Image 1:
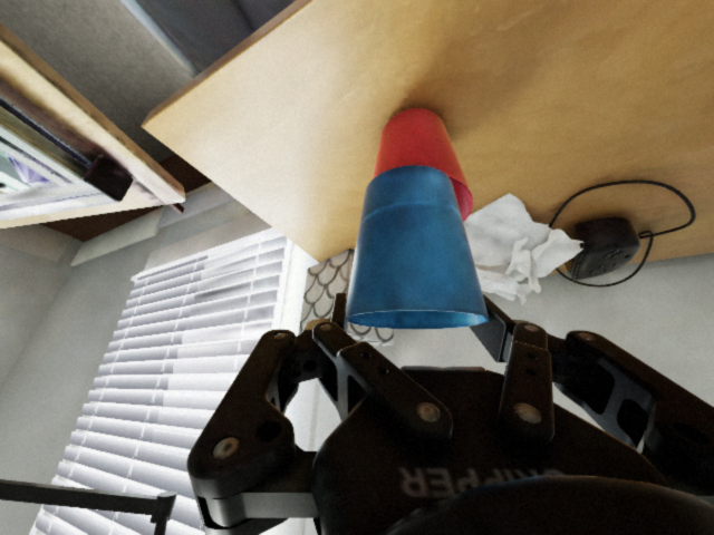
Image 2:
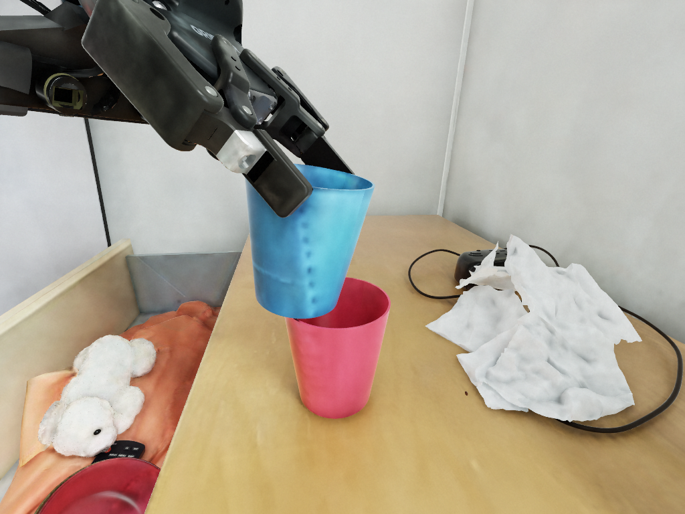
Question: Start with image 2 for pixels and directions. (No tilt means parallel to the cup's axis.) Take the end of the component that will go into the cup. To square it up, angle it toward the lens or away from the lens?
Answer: Toward the lens
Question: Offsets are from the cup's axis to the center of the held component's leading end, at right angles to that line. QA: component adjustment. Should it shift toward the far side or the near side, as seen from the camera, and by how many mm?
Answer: Far side, 2.3 mm
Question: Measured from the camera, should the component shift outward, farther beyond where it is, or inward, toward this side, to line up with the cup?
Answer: Outward
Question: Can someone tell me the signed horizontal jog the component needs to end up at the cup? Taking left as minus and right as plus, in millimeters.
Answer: +27.6 mm
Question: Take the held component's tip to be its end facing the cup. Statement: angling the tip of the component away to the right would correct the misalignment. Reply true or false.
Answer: true
